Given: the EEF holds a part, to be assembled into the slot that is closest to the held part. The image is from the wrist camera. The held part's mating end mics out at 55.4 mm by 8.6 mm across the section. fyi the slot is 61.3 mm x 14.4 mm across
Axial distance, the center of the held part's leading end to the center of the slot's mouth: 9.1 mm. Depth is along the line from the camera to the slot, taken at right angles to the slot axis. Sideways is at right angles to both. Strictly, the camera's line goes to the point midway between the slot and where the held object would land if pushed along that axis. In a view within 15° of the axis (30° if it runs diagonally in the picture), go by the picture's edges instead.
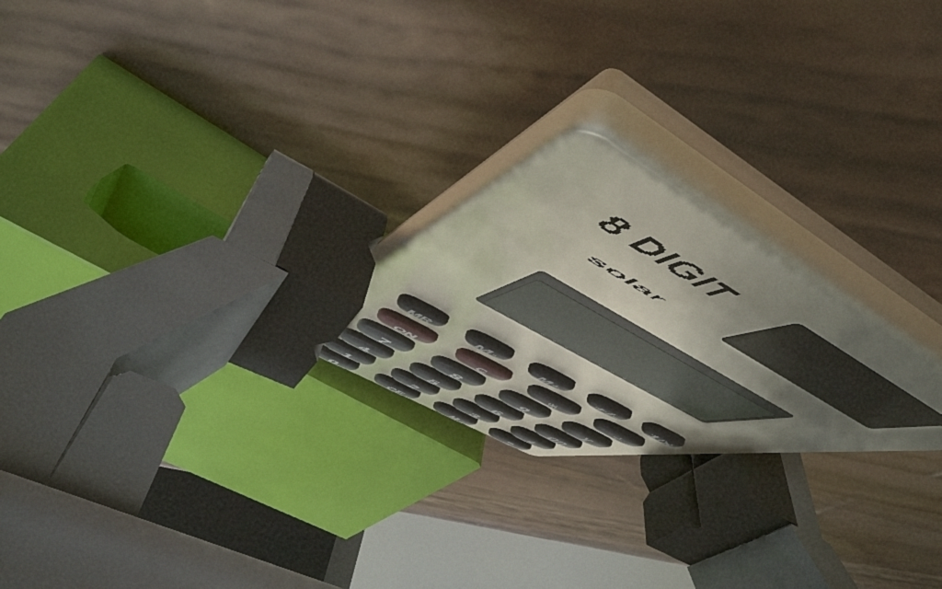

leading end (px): (413,384)
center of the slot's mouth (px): (258,272)
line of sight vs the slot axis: 39 deg
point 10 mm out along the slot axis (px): (281,244)
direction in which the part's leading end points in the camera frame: [-0.48, 0.19, 0.85]
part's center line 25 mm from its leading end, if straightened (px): (499,321)
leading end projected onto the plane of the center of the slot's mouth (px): (387,403)
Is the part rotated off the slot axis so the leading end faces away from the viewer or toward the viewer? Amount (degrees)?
away, 20 deg
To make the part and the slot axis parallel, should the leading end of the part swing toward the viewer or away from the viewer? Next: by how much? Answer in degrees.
toward, 20 deg
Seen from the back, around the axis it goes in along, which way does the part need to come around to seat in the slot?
Clockwise
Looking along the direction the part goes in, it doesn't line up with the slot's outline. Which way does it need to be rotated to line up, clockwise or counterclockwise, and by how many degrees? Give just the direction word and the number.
clockwise 2
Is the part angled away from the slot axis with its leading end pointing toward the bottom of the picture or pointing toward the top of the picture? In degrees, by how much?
up, 6 deg
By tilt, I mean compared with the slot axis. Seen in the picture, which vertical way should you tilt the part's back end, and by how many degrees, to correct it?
Up, 6°
